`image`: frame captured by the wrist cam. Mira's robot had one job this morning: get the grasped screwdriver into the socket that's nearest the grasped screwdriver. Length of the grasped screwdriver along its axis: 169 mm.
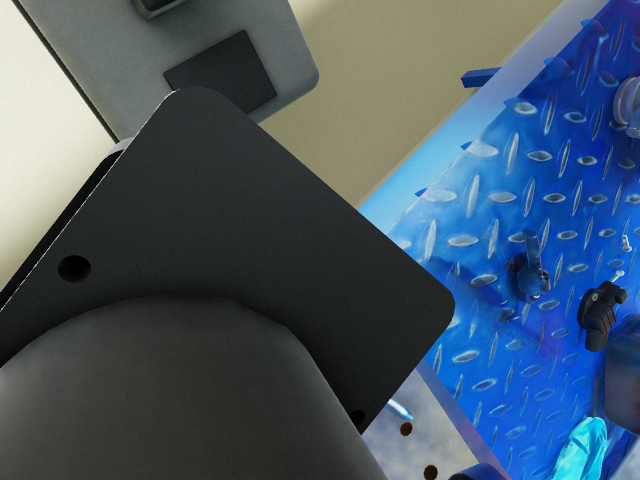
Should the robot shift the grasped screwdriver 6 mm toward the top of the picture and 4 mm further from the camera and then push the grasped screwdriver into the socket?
Not yet. That move goes the wrong way. Tilt the grasped screwdriver's rear end 10° nearer to the camera, pivoting on its leading end. Move the grasped screwdriver 6 mm toward the bottom of the picture and 4 mm further from the camera. Then push it straight in.
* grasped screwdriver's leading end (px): [411, 418]
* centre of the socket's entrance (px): [406, 429]
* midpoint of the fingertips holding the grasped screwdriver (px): [159, 254]
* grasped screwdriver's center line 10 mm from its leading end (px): [398, 410]
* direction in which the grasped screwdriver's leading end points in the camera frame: [0.73, 0.57, 0.37]
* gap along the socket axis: 5 mm
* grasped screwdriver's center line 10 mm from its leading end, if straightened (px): [400, 411]
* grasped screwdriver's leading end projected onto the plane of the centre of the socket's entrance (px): [417, 421]
